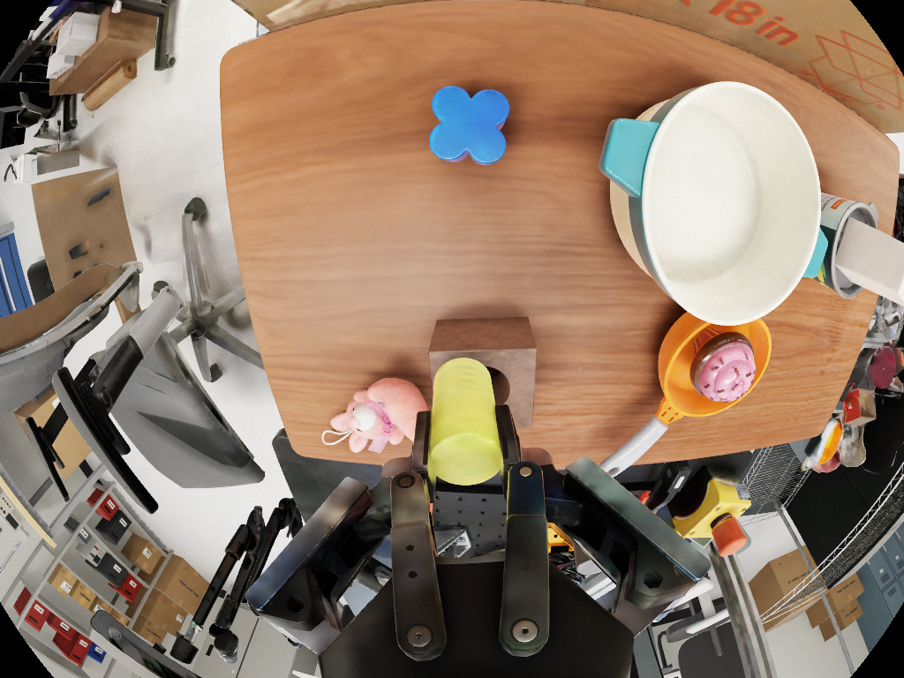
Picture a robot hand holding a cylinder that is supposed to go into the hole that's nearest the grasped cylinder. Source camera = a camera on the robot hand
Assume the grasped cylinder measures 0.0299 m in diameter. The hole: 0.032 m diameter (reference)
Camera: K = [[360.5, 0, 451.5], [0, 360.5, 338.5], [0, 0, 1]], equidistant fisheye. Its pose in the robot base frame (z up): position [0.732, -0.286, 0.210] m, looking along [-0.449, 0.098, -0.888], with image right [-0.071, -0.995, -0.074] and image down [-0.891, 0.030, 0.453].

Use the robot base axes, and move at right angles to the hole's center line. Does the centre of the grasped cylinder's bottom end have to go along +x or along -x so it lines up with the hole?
-x
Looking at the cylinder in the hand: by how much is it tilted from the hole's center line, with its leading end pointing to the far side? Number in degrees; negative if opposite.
-0.1
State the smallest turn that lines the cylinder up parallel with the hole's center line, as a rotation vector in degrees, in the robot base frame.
[-4, 0, 0]
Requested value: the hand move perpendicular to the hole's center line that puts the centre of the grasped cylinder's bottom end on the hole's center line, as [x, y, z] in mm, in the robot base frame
[-12.1, -9.7, 0.0]
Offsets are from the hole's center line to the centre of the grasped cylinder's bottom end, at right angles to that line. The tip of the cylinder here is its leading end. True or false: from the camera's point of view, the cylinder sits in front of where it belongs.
True
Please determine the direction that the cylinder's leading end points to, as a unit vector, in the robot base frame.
[0.01, 0.08, -1.00]
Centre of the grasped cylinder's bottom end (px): [462, 381]
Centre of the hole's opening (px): [481, 390]
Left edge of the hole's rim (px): [453, 388]
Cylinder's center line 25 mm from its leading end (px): [464, 411]
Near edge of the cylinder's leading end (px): [463, 357]
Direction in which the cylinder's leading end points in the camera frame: [0.00, -0.46, 0.89]
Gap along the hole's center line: 9.2 mm
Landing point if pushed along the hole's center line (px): [463, 372]
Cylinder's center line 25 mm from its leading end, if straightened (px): [460, 411]
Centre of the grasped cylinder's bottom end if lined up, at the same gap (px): [481, 399]
